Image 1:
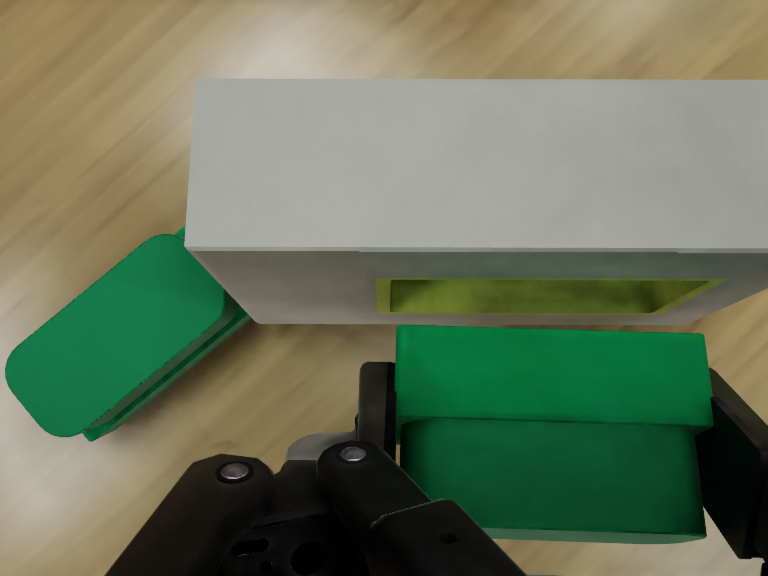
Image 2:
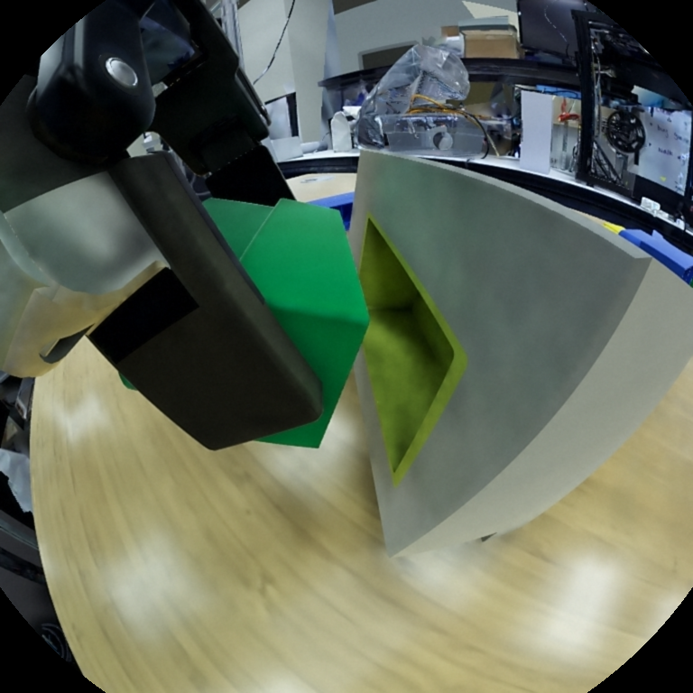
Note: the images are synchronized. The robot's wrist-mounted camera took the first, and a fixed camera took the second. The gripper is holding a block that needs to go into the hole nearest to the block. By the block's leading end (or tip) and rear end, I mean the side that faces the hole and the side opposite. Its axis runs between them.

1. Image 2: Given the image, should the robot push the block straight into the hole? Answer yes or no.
No. Swing the block's rear end 9° down in the image and 4° away from the camera, pivoting on its leading end. Move the block 4 mm down in the image and 2 mm away from the camera. Then push it straight in.
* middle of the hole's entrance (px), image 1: (534, 298)
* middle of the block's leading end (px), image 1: (536, 351)
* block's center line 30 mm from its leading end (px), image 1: (542, 489)
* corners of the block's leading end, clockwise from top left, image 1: (396, 323), (705, 333), (655, 375), (395, 367)
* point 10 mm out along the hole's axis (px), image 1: (536, 340)
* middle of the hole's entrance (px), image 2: (380, 319)
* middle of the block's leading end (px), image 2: (330, 299)
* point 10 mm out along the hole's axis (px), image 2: (342, 317)
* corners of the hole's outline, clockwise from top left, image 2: (368, 216), (455, 353), (393, 474), (354, 307)
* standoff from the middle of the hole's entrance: 13 mm
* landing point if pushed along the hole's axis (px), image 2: (383, 302)
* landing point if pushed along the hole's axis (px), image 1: (534, 293)
